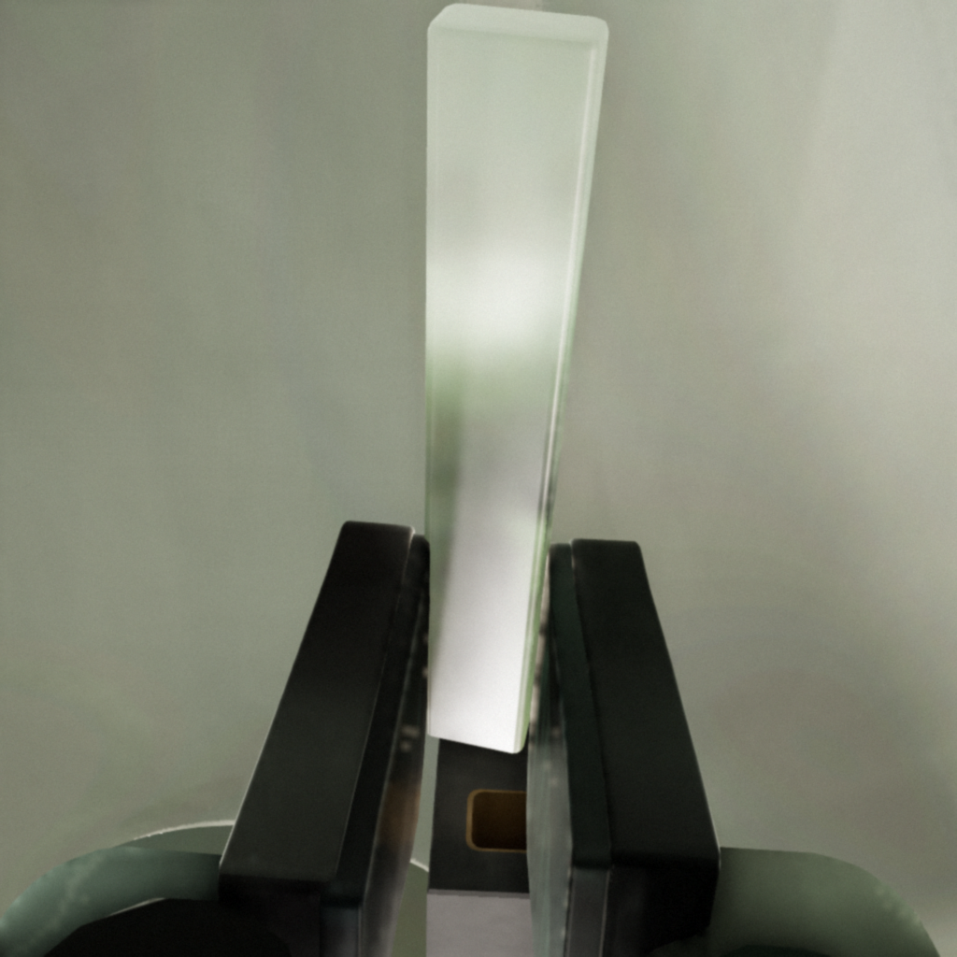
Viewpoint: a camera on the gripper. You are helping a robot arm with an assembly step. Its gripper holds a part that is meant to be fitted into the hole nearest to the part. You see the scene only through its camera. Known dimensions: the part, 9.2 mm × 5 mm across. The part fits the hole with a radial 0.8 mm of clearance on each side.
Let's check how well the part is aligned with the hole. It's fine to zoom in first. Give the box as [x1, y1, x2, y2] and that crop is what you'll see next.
[130, 407, 680, 957]
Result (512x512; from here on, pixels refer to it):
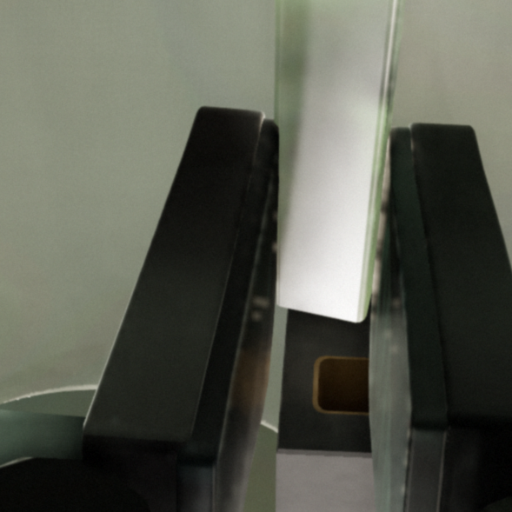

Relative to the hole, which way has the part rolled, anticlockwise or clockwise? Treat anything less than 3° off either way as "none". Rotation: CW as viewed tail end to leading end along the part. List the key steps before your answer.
Across its leading end, its midline runs from (277, 286) to (369, 306)
Matched to the hole, that would run from (275, 294) to (369, 298)
So it's rolled about 11° clockwise
Answer: clockwise

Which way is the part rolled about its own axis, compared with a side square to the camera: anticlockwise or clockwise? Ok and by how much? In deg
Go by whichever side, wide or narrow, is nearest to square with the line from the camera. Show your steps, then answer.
Across its leading end, its midline runs from (277, 286) to (369, 306)
Square to the camera, that would run from (275, 293) to (369, 299)
So it's rolled about 10° clockwise
Answer: 10° clockwise

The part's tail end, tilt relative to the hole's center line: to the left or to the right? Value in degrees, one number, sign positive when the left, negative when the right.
-1

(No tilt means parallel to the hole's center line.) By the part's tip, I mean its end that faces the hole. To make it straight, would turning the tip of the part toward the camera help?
Yes

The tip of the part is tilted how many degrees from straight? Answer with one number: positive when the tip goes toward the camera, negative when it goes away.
-6°

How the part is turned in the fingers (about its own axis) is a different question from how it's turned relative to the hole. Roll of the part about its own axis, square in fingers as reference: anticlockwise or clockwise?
clockwise
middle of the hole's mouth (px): (369, 385)
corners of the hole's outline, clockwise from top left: (319, 357), (419, 362), (422, 415), (317, 410)
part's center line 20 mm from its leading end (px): (331, 149)
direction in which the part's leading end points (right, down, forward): [-0.04, 0.77, 0.63]
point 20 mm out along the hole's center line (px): (382, 247)
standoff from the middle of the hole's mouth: 12.9 mm
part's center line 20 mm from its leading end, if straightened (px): (330, 133)
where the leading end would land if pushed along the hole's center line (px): (318, 381)
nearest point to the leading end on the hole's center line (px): (377, 300)
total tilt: 6°
